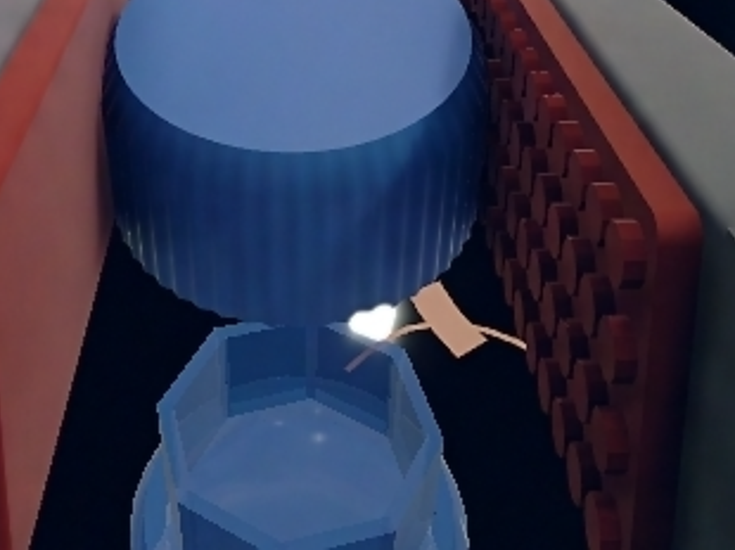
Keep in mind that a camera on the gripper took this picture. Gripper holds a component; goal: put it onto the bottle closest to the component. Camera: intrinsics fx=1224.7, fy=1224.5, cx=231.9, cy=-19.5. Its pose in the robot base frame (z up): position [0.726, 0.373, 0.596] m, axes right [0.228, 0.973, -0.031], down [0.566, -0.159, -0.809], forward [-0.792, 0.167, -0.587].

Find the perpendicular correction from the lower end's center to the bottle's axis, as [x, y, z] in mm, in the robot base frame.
[8.9, -2.1, 0.0]
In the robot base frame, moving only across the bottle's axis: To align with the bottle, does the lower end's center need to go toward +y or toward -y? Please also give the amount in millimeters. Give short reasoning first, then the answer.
Move to the right ≈ 0.3 mm, along [0.27, 0.96, 0.00]
Move away from the viewer ≈ -9.1 mm, along [-0.96, 0.27, 0.00]
y: 0.3 × 0.96 + -9.1 × 0.27 = -2.2 mm
Final answer: -y, 2.2 mm
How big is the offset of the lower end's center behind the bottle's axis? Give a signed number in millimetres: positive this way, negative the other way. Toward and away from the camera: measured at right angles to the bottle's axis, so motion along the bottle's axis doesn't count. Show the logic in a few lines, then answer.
Lower end at (293, 181), bottle at (297, 421)
Gap along the axis ≈ 20.2 mm
Pushed straight on, it lands at (294, 335)
Its miss has a component of 85.7 px away from the viewer
Scale that way ≈ 9.39 px/mm
Offset = 85.7 / 9.39 = 9.1 mm
Final answer: 9.1
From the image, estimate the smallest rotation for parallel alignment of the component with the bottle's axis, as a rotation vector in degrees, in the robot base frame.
[0, 1, 0]
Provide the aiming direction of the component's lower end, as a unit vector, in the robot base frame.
[0.02, 0.00, -1.00]
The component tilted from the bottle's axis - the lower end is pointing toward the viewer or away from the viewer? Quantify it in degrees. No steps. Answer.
Toward, 1°
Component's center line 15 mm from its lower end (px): (292, 40)
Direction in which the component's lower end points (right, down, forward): [0.04, 0.82, 0.58]
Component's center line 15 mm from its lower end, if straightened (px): (293, 42)
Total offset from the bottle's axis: 9.1 mm
